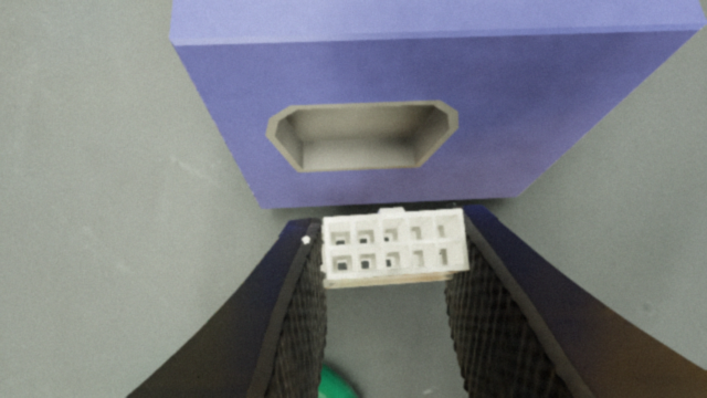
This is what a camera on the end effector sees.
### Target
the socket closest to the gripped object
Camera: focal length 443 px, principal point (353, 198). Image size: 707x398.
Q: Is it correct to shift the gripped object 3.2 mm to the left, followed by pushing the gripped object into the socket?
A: No. Tilt the gripped object's back end 7° toward the viewer, pivoting on its leading end. Then make that move, and guide it straight in.
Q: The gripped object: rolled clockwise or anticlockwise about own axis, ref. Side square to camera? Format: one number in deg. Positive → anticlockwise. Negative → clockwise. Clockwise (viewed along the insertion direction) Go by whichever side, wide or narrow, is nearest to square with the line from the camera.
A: -7
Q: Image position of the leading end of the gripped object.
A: (384, 218)
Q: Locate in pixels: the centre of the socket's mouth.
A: (361, 141)
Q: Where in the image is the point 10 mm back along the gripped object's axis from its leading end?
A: (389, 273)
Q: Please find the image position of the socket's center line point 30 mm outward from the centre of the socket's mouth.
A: (372, 296)
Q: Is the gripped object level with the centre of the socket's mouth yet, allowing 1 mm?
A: No
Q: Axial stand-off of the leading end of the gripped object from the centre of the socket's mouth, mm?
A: 16.0 mm
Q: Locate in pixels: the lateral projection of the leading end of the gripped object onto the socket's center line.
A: (367, 219)
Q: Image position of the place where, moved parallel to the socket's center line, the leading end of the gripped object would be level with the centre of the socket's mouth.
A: (378, 140)
